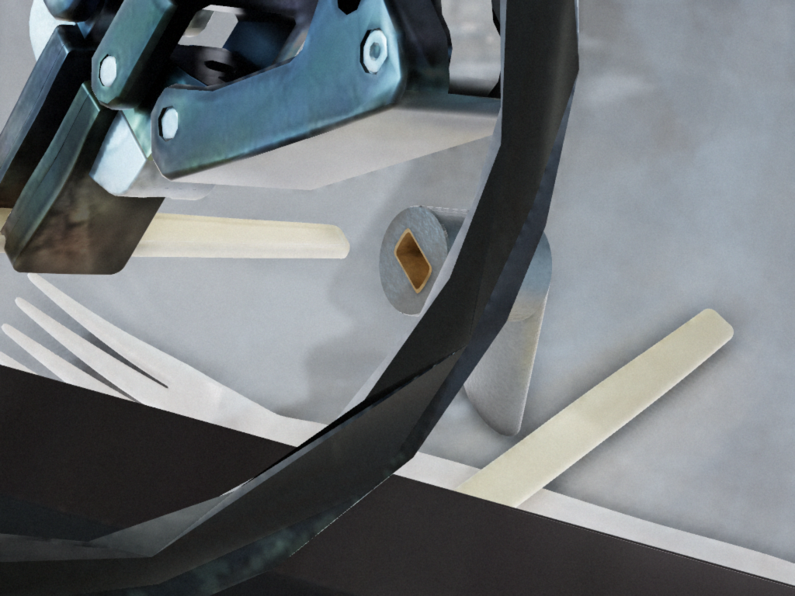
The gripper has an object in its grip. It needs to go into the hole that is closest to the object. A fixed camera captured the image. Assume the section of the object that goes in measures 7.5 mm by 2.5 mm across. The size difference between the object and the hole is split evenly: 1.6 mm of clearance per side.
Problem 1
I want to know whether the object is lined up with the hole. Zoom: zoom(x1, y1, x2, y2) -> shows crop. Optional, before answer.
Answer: zoom(170, 120, 450, 400)
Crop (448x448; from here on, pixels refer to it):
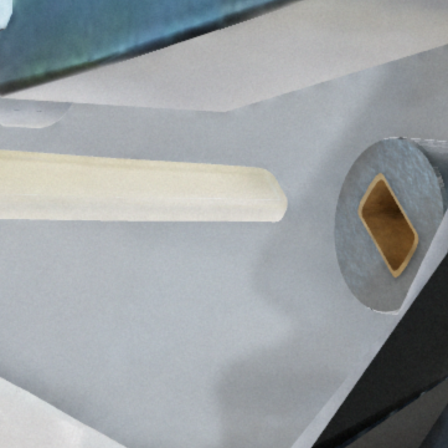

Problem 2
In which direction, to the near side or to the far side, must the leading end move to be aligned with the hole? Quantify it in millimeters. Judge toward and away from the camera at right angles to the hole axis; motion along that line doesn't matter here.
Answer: Near side, 3.2 mm

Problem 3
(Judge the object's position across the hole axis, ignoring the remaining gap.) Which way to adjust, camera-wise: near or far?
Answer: Near.

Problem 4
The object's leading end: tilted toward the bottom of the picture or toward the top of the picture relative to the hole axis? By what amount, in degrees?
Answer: Up, 1°

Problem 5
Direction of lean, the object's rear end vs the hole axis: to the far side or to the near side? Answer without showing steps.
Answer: Near side

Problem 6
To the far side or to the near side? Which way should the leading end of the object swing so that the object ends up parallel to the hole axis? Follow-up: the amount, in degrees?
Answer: Near side, 2°
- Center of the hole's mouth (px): (387, 225)
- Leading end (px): (277, 195)
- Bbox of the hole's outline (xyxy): [358, 176, 418, 274]
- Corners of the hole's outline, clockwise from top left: (381, 176), (418, 240), (394, 274), (358, 210)
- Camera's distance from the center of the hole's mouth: 43.2 cm
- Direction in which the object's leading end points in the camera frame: [0.76, 0.03, 0.65]
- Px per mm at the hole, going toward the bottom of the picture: 8.4
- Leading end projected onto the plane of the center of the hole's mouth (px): (372, 202)
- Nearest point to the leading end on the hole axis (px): (292, 217)
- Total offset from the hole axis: 4.1 mm
